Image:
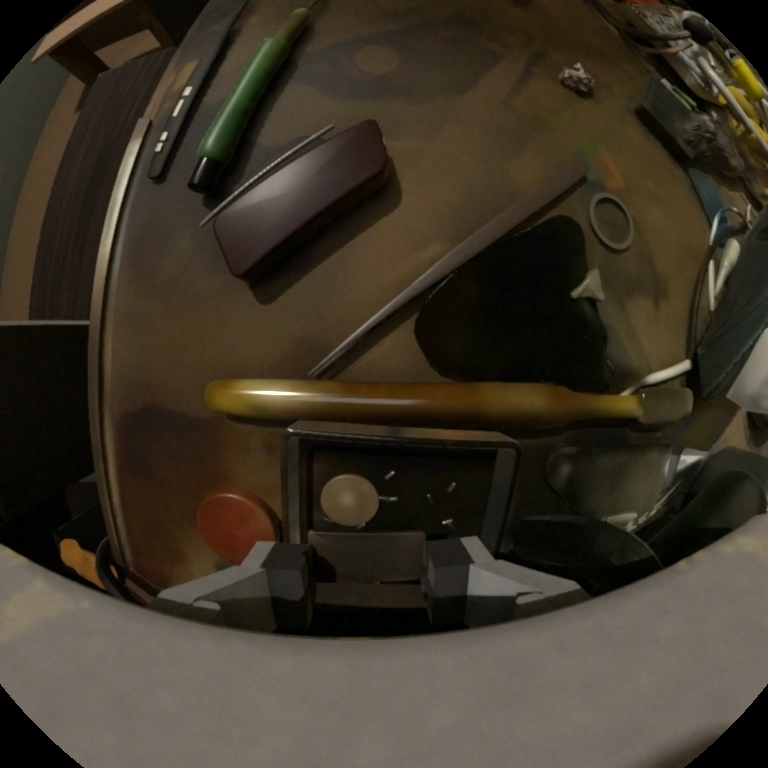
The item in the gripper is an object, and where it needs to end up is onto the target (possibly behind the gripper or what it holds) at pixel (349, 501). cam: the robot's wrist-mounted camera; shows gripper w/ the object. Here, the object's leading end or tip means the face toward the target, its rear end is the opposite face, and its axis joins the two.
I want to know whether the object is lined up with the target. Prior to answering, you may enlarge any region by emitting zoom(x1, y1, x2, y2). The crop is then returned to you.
zoom(300, 450, 460, 610)
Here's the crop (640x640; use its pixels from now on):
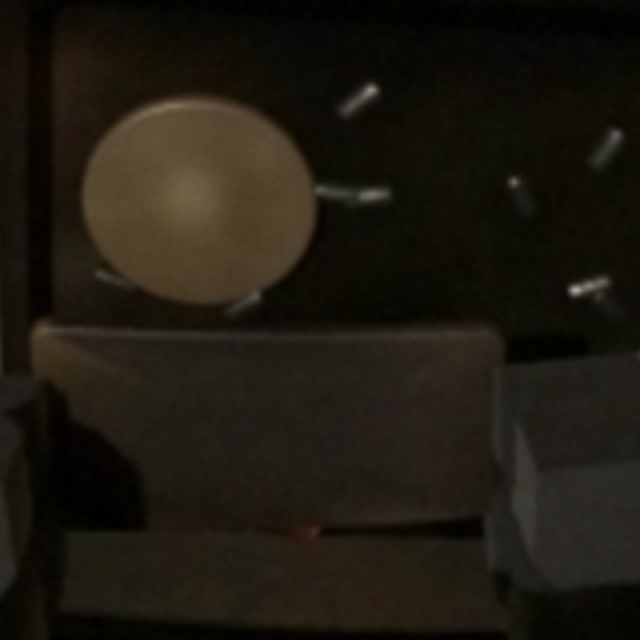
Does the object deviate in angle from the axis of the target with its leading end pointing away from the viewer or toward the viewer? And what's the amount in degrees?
Away, 8 degrees
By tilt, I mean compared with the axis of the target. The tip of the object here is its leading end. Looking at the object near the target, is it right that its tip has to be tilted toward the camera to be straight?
Yes
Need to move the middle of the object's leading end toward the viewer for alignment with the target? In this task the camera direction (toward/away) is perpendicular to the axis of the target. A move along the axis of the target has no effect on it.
Yes
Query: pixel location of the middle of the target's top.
[199, 207]
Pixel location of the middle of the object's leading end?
[272, 418]
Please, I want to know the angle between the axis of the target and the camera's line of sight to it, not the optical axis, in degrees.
28 degrees
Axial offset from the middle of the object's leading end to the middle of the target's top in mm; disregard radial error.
27.3 mm
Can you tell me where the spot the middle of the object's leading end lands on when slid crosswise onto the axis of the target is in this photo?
[174, 393]
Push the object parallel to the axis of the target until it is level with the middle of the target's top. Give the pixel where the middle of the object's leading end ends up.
[276, 229]
